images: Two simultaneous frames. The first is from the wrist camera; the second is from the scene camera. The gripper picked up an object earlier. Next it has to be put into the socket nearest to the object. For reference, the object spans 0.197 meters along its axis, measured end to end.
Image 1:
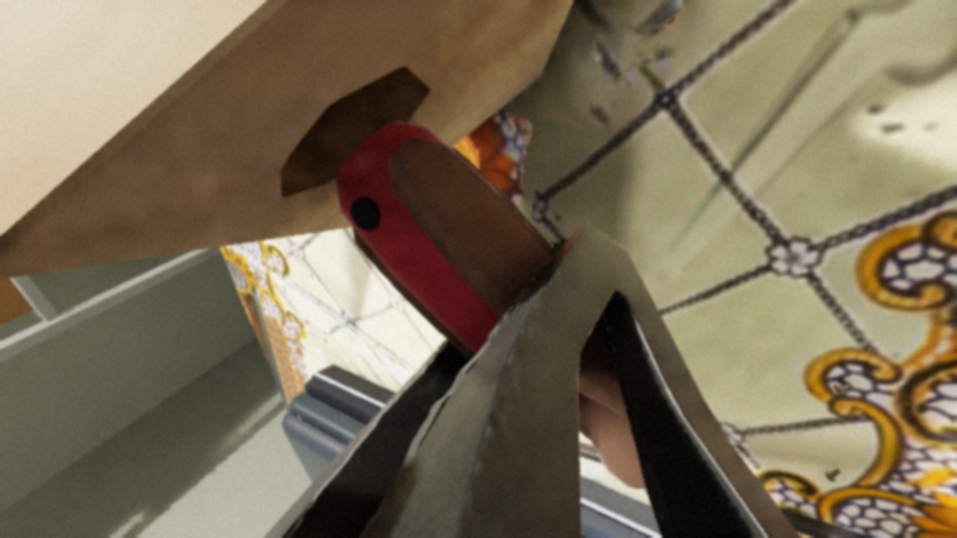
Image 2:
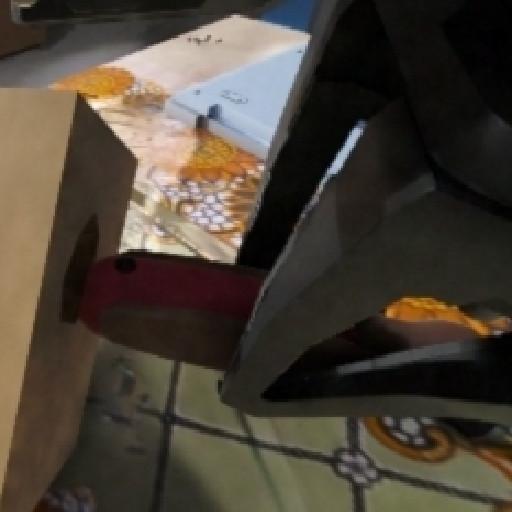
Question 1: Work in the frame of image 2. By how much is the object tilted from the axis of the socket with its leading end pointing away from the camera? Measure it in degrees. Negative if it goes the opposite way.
-6

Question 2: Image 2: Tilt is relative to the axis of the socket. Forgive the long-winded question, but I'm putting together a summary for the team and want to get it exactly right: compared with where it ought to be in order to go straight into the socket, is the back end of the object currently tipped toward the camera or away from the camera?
Away

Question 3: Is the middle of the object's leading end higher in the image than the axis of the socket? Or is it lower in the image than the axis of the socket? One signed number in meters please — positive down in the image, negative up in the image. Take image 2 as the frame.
+0.0051

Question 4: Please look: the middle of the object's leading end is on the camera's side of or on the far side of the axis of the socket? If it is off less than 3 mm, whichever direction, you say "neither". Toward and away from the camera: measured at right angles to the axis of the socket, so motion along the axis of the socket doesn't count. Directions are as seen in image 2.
neither
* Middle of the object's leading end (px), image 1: [366, 151]
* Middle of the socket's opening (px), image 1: [355, 136]
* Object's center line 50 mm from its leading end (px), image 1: [538, 330]
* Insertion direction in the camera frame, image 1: [-0.61, -0.79, -0.11]
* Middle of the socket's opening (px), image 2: [80, 273]
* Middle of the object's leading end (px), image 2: [83, 291]
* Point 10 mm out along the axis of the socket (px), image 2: [114, 280]
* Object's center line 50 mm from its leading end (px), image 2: [276, 328]
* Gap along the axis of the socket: 0.0020 m
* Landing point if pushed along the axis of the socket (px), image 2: [77, 290]
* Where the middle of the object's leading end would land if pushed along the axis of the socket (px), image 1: [360, 142]

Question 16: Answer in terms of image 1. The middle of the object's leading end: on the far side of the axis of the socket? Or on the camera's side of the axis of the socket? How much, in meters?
Far side, 0.0051 m

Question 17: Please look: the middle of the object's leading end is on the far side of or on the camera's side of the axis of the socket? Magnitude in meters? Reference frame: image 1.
Far side, 0.0051 m
